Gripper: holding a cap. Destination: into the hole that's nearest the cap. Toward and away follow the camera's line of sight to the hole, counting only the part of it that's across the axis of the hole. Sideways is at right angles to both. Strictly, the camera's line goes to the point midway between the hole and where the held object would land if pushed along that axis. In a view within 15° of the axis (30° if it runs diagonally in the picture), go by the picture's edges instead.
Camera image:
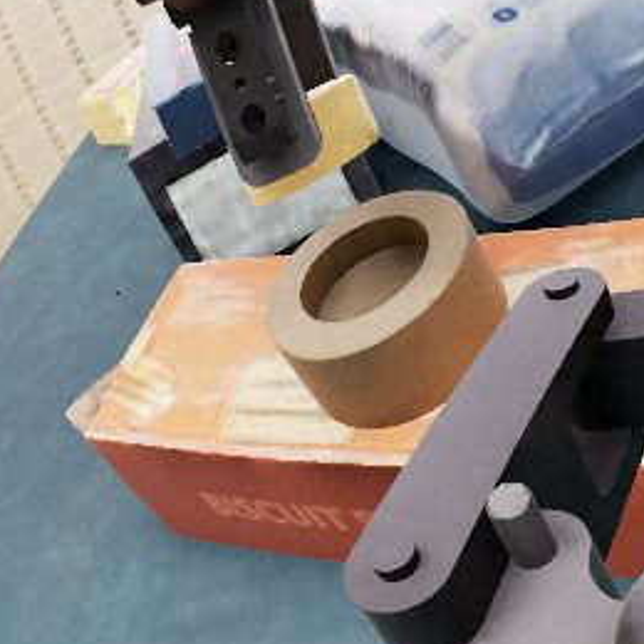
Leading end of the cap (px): x=317, y=168
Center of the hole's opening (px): x=362, y=266
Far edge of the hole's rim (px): x=344, y=233
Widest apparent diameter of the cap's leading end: 145 px
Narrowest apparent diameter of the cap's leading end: 20 px
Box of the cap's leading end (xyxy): [254, 132, 380, 206]
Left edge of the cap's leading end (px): x=254, y=205
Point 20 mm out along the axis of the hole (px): x=328, y=204
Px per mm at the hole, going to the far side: 1.9
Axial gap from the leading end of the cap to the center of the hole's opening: 27.9 mm
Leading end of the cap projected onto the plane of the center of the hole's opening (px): x=363, y=255
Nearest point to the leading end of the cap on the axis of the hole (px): x=314, y=178
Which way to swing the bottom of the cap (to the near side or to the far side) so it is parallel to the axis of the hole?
Far side
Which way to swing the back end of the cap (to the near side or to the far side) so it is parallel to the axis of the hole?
Near side
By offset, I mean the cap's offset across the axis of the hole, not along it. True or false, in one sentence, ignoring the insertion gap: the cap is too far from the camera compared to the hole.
True, it is too far from the camera.
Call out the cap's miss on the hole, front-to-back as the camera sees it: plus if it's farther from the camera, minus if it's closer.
+4.7 mm
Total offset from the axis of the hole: 5.0 mm
